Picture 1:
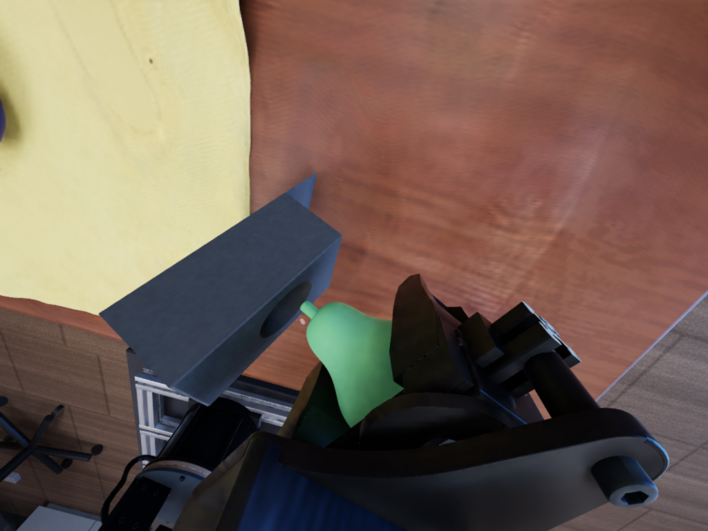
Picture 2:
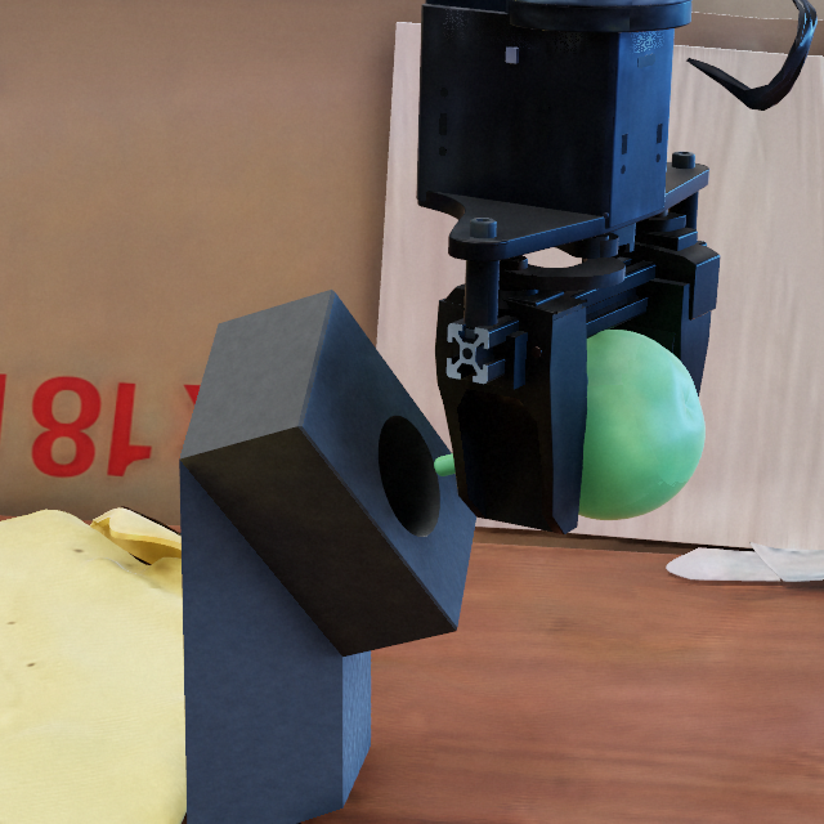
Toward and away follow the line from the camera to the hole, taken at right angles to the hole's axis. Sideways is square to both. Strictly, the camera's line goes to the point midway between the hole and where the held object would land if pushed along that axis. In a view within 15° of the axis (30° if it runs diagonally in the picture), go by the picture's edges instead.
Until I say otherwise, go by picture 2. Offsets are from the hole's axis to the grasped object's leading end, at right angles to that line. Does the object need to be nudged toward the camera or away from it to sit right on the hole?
Toward it
